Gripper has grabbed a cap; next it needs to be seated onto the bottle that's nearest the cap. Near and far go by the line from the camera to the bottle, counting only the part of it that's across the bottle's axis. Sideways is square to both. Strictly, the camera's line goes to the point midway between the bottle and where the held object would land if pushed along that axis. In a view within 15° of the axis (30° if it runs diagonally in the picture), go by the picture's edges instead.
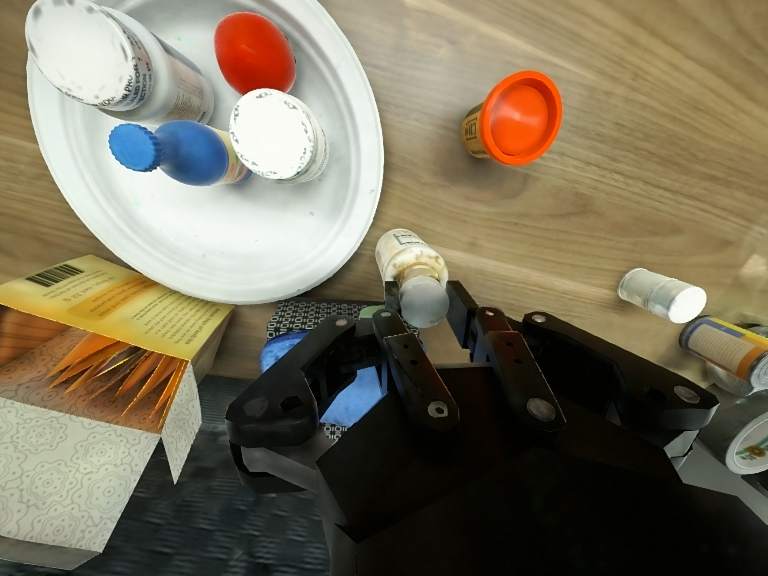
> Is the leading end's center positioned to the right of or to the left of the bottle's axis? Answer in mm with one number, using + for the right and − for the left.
-4
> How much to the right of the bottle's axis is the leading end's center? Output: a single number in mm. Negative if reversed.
-4
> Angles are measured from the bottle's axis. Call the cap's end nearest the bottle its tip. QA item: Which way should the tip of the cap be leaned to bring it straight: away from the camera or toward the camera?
The tip should be leaned 5° toward the camera.
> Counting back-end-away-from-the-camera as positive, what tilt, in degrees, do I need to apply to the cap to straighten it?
5 degrees
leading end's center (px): [421, 298]
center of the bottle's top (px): [424, 291]
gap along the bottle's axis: 4 mm
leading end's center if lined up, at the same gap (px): [425, 294]
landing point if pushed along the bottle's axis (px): [419, 296]
